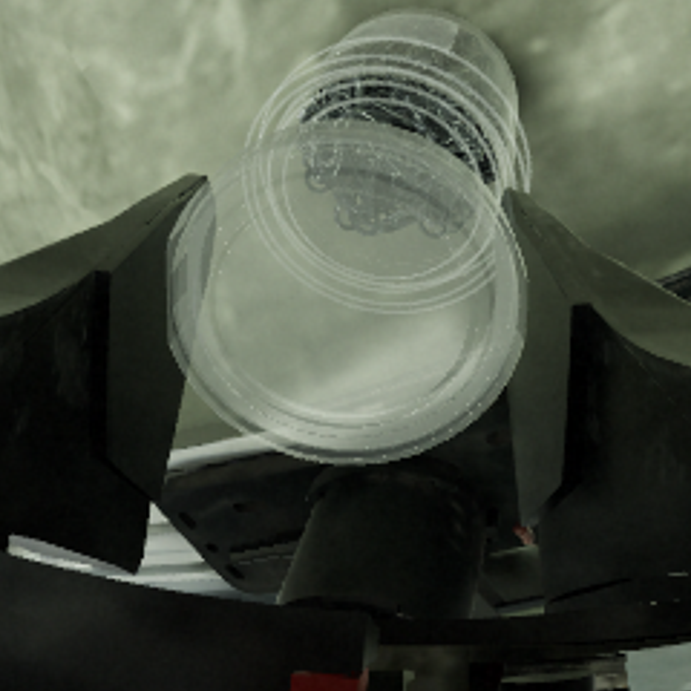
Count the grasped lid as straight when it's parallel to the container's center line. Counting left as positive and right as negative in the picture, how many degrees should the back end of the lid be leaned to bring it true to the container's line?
5°
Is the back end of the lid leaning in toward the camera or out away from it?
toward
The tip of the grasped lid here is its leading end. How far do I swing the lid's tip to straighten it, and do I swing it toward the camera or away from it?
13°, toward the camera
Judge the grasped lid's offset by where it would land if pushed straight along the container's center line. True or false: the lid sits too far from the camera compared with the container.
True
